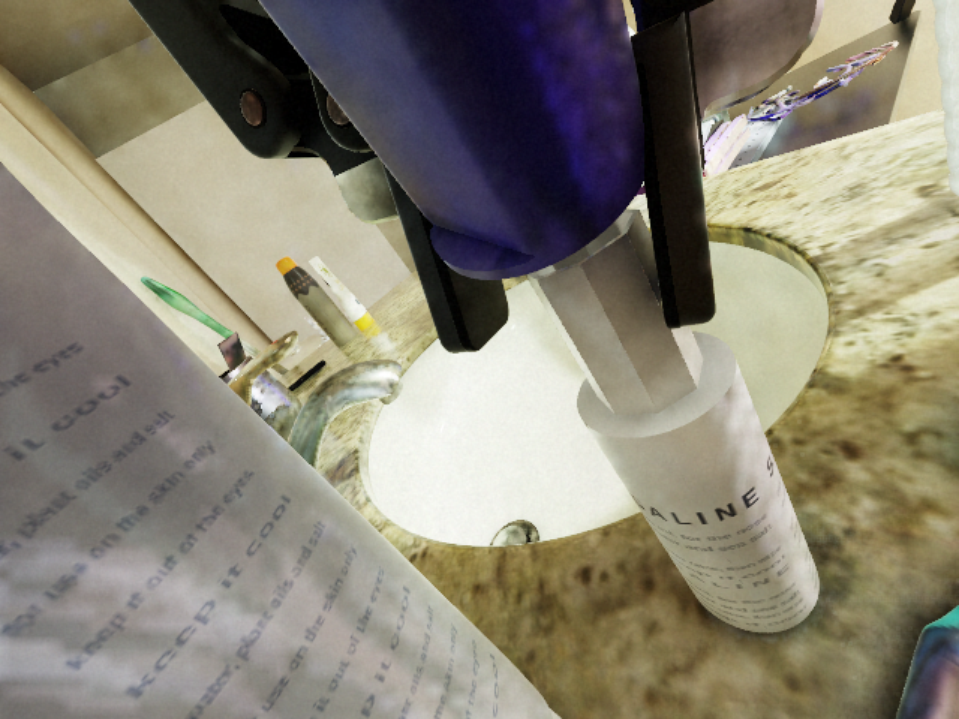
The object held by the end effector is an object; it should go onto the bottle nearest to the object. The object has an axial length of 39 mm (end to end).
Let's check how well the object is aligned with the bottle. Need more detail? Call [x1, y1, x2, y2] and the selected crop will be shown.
[300, 0, 820, 520]
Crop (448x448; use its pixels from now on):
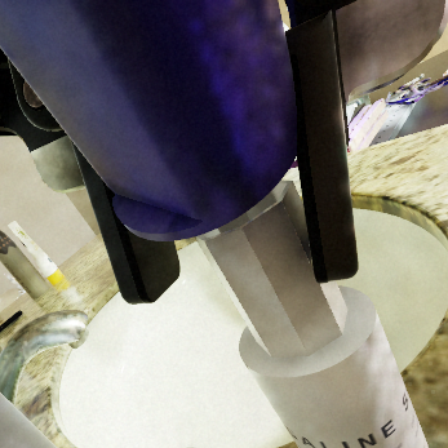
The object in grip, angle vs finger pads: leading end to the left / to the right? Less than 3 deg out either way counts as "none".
none
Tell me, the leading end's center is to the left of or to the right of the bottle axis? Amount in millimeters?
2.8 mm left
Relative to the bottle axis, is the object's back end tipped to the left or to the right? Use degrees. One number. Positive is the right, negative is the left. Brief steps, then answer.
Leading end at [199, 164]
20 mm back along its center line: [144, 52]
If it were straight, that would be at [138, 49]
The difference has a component of 5.4 px to the right
At about 7.19 px/mm, that's 5.4 / 7.19 = 0.8 mm
Its back end leans asin(0.8 / 20) = 2° that way, so its leading end points to the left
So: 2
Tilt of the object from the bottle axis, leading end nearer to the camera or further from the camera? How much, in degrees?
27 deg further
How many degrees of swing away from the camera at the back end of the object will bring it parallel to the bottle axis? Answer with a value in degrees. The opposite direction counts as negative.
27
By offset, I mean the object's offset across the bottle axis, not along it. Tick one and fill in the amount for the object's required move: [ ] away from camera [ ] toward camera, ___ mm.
Away from camera, 10.4 mm
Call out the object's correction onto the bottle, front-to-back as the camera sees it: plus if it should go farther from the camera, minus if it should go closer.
+10.4 mm
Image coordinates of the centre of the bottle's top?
[239, 209]
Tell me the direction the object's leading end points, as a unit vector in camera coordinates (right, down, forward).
[0.48, 0.46, 0.75]
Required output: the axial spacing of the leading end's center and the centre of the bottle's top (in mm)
14.2
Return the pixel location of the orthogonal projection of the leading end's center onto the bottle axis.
[209, 149]
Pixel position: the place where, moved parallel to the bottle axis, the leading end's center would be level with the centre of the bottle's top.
[234, 229]
